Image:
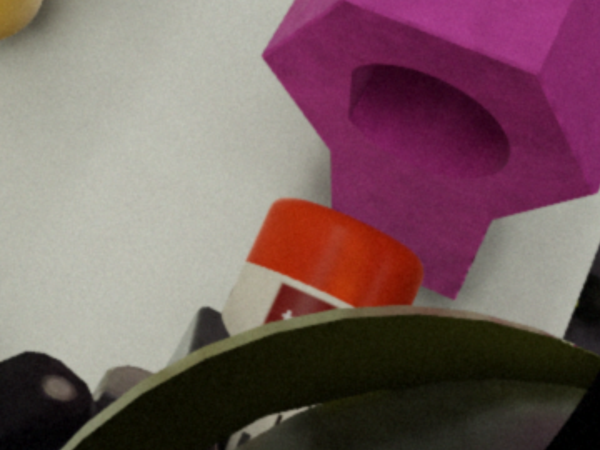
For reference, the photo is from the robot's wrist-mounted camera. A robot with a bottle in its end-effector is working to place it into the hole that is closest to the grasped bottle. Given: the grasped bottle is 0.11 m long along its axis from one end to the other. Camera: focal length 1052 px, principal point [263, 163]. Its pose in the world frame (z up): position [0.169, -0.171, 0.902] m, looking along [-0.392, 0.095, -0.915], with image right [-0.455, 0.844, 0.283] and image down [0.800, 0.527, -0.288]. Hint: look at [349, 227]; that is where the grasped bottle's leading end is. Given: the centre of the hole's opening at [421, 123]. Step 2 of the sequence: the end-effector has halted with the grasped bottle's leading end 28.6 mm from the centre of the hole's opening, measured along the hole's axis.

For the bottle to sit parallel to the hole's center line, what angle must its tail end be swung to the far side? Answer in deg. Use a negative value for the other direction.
-13.1

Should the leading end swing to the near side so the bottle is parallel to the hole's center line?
No

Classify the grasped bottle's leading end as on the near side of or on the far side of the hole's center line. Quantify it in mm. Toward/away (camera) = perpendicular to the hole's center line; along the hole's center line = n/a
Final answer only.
Near side, 2.9 mm

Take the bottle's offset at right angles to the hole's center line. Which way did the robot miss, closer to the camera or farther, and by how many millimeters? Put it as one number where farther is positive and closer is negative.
-2.9 mm

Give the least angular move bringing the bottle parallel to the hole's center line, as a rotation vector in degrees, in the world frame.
[0, -12, -6]

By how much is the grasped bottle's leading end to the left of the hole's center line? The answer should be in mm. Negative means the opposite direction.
+3.2

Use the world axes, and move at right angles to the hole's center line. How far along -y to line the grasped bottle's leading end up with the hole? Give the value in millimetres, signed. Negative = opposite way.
-3.8

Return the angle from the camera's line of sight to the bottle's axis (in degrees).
80.9 degrees

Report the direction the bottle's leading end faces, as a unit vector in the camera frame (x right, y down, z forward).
[0.41, -0.89, 0.18]

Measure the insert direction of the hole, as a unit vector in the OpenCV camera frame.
[0.45, -0.80, 0.39]
